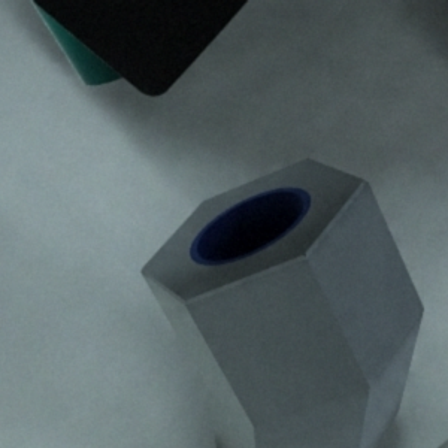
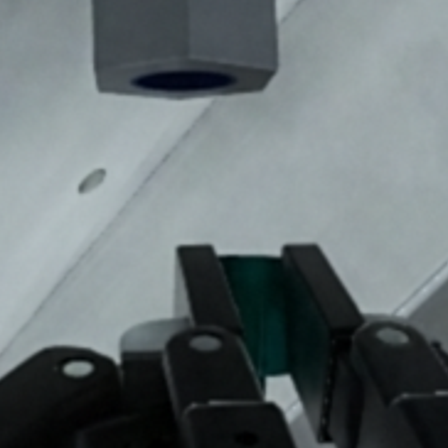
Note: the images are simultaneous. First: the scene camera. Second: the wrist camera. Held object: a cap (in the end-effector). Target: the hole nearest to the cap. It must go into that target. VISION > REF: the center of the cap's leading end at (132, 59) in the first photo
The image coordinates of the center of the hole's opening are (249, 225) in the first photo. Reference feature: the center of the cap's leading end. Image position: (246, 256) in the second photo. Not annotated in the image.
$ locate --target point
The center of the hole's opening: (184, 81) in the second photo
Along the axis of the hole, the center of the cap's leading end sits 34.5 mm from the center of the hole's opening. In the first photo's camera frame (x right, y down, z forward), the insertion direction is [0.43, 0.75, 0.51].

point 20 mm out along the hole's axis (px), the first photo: (193, 115)
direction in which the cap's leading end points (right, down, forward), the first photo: [0.41, 0.77, 0.49]
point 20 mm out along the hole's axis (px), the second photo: (186, 182)
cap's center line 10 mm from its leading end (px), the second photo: (246, 307)
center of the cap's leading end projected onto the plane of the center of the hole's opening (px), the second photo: (242, 82)
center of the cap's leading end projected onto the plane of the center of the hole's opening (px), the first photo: (239, 263)

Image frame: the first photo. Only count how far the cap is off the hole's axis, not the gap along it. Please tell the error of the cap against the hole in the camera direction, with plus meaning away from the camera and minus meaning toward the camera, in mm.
-10.8 mm

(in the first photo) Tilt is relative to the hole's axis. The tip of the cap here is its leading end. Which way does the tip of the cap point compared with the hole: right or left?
Left

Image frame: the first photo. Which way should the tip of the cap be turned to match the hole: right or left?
Right
